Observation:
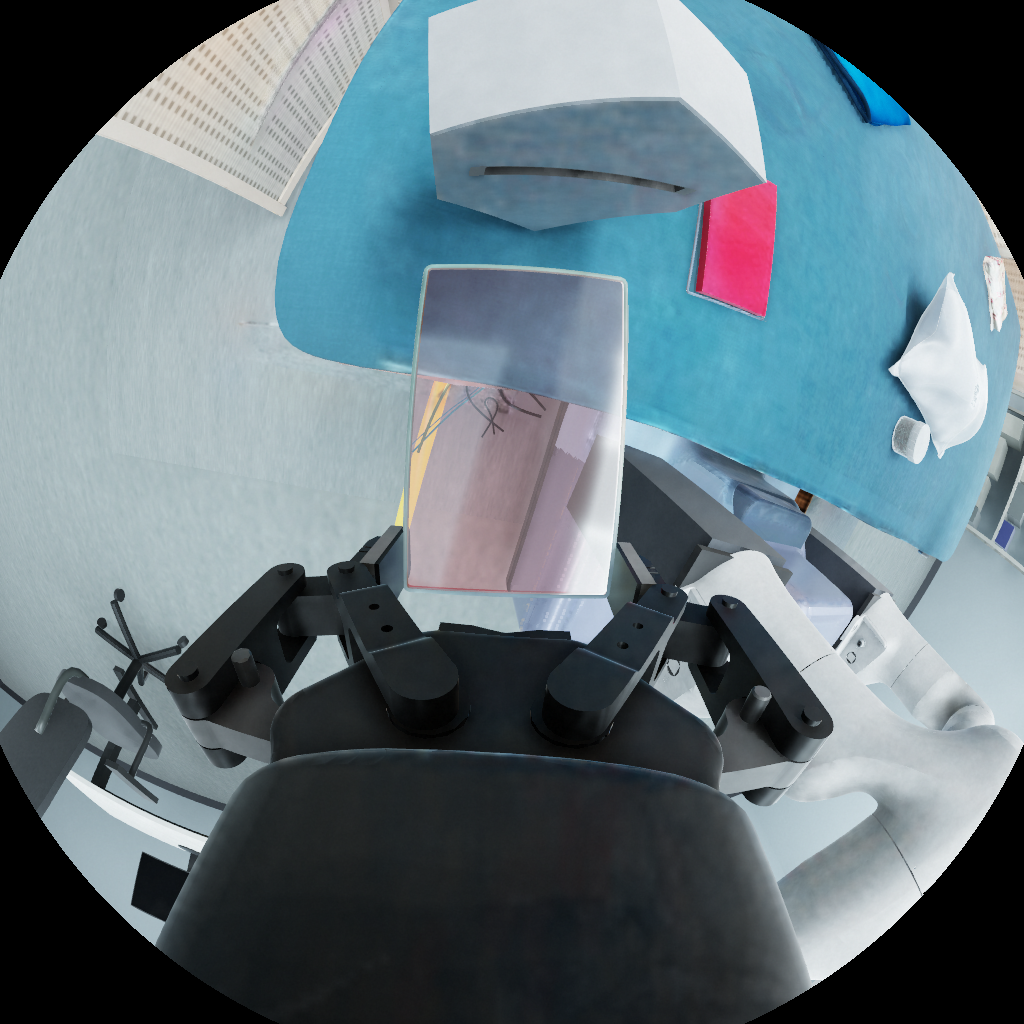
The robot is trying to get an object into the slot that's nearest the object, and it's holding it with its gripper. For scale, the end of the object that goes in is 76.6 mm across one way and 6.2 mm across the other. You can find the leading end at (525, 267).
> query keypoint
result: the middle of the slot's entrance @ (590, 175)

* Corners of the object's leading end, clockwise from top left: (425, 263), (625, 275), (621, 281), (428, 269)
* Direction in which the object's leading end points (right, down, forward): [0.06, -0.98, -0.19]
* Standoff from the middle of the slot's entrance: 39.1 mm
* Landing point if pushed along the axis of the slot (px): (519, 174)
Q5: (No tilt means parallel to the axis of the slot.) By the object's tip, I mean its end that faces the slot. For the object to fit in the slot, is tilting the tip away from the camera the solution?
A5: No
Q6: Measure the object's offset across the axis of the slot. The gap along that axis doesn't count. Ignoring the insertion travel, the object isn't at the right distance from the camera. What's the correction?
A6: Move it farther from the camera.
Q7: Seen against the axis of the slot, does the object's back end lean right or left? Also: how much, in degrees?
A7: 4 deg left
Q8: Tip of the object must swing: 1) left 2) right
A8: 1
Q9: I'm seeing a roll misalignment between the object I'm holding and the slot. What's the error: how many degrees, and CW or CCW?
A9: 9° CCW
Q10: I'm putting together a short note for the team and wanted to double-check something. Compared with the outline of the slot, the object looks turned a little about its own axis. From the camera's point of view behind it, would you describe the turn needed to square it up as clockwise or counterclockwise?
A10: Clockwise
